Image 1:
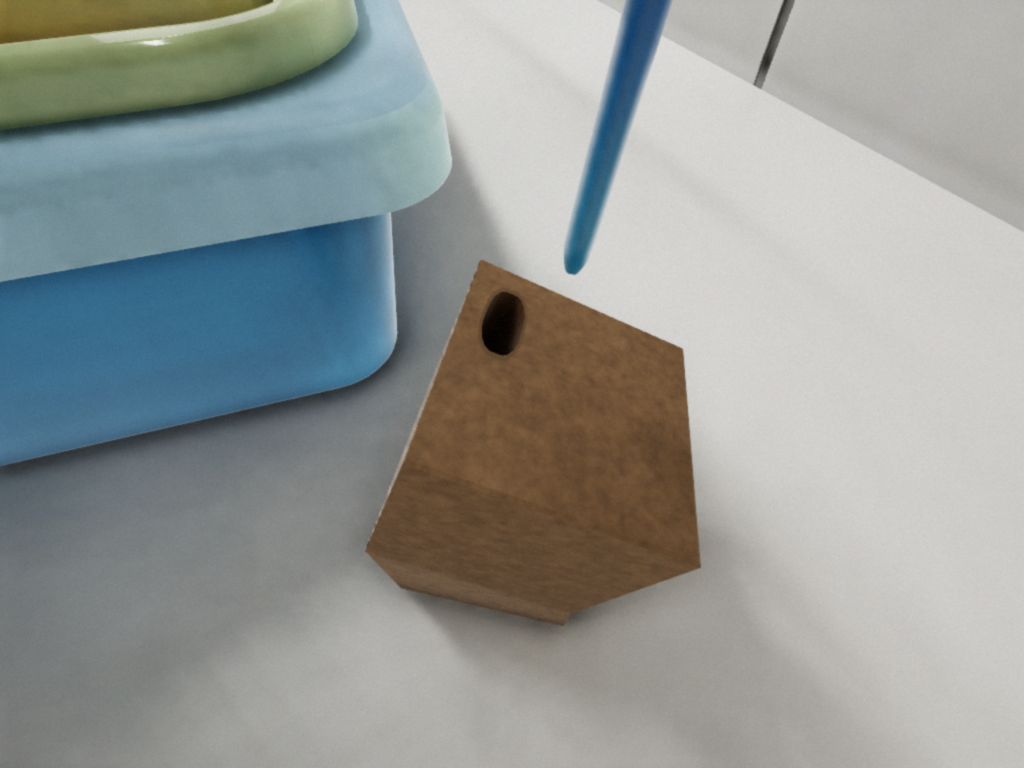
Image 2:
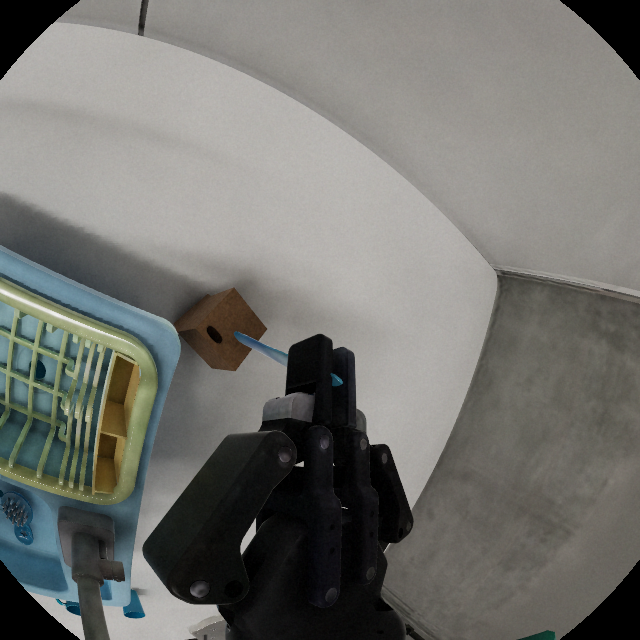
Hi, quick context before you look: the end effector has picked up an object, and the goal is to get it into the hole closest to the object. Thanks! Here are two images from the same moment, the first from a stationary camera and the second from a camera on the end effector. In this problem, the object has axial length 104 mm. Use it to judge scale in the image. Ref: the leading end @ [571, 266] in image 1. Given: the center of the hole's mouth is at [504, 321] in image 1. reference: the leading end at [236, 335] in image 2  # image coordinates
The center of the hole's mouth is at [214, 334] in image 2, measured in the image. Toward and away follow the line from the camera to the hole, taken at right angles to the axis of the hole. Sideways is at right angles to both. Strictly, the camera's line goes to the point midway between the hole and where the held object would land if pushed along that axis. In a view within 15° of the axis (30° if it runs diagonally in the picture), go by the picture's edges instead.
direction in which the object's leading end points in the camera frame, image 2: [-0.66, -0.15, 0.74]
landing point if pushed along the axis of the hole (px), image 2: [222, 336]
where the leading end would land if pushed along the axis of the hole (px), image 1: [517, 353]
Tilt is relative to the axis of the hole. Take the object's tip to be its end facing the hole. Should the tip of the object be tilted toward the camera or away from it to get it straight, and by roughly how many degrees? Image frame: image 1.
Toward the camera, 9°
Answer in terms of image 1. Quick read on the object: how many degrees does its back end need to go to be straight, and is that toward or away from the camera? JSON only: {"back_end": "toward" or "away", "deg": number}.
{"back_end": "away", "deg": 9}
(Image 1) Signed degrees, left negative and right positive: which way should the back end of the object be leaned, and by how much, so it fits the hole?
+13°
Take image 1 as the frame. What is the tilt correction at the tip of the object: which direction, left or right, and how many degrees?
Left, 13°
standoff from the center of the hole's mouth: 20.6 mm
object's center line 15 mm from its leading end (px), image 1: [600, 165]
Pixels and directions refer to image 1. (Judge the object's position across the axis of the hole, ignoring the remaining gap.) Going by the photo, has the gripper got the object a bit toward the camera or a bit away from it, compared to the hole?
A bit toward the camera, 5.2 mm.
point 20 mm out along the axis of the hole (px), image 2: [227, 333]
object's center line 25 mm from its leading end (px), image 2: [252, 343]
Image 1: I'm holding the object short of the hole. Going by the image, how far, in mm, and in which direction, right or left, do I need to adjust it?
4.9 mm, left
